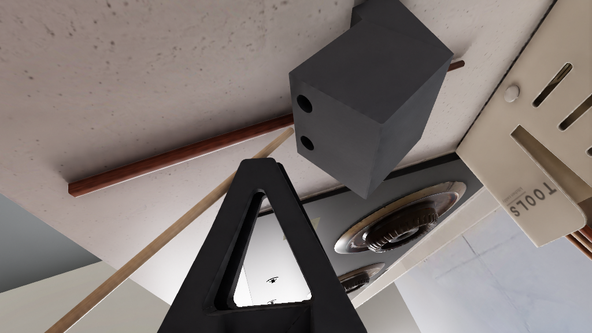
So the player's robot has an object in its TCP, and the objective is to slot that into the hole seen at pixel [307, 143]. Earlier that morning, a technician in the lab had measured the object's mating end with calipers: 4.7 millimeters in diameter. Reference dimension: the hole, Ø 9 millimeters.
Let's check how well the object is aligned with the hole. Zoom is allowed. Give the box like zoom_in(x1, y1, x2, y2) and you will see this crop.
zoom_in(220, 80, 320, 180)
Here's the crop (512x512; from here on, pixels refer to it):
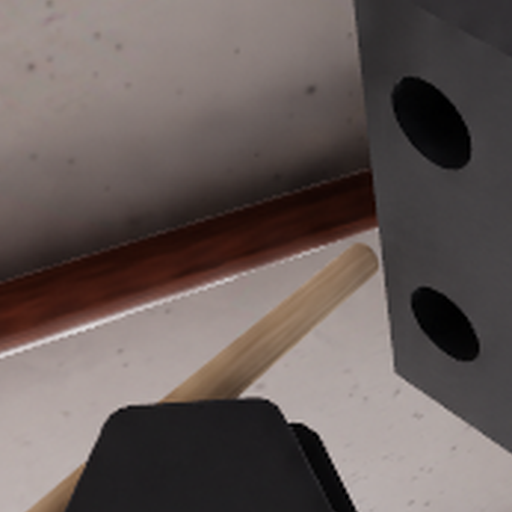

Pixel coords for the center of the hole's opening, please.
[444, 324]

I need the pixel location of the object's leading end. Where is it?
[370, 253]

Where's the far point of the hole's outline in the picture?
[427, 337]

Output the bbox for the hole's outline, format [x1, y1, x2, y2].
[410, 286, 479, 361]

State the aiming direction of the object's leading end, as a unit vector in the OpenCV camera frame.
[0.72, -0.65, 0.25]

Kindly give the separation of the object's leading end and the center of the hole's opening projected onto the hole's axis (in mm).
5 mm

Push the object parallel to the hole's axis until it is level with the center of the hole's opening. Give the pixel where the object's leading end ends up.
[404, 225]

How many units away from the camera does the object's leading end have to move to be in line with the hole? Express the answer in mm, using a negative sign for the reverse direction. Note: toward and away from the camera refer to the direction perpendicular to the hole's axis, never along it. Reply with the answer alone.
7

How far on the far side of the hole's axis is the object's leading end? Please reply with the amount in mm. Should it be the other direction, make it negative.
-7

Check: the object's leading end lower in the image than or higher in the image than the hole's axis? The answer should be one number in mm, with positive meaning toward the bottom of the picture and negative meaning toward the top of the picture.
-10

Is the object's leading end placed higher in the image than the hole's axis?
yes

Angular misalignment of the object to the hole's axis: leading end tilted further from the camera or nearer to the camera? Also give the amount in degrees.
nearer, 8°

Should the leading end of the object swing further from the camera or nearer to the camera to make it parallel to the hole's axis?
further

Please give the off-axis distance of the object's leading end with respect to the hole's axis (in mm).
12 mm
